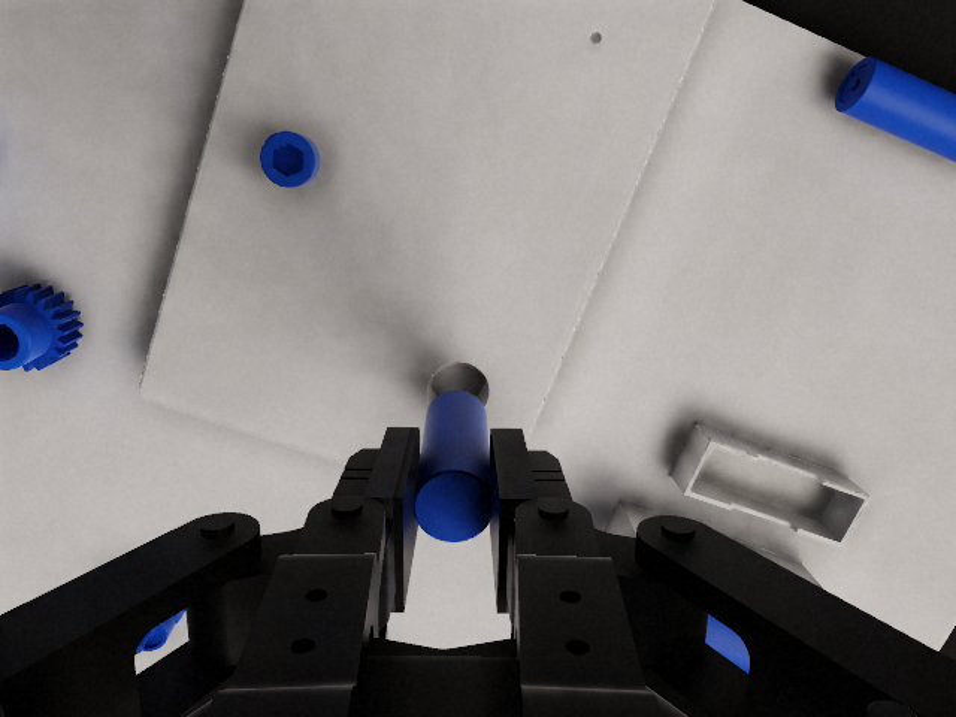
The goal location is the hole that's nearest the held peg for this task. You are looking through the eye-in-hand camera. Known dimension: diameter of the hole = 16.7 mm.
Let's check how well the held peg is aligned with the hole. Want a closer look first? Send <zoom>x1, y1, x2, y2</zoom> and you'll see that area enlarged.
<zoom>350, 350, 580, 580</zoom>
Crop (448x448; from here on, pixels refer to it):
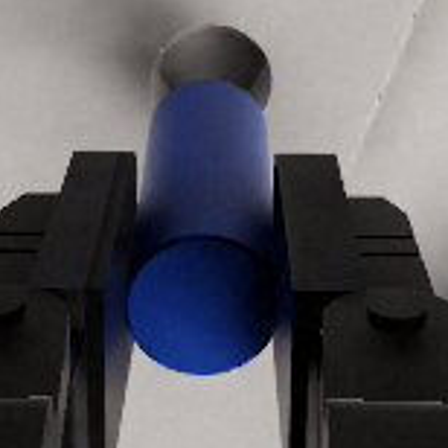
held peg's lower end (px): (208, 134)
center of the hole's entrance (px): (211, 81)
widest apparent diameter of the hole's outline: 119 px
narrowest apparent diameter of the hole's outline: 111 px
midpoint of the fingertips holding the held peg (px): (203, 259)
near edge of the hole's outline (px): (208, 24)
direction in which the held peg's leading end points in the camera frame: [-0.02, -0.28, 0.96]
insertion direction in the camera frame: [-0.05, -0.28, 0.96]
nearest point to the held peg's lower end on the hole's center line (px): (213, 106)
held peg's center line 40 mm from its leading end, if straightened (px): (215, 267)
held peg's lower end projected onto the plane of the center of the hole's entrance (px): (206, 107)
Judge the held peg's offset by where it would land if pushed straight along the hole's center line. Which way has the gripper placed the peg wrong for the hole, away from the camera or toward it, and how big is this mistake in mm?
Away from the camera, 4 mm.
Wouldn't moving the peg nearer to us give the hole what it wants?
Yes
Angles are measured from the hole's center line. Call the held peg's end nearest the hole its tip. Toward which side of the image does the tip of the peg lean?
Right
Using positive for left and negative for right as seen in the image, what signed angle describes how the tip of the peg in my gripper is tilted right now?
-2°
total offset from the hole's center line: 0.4 cm
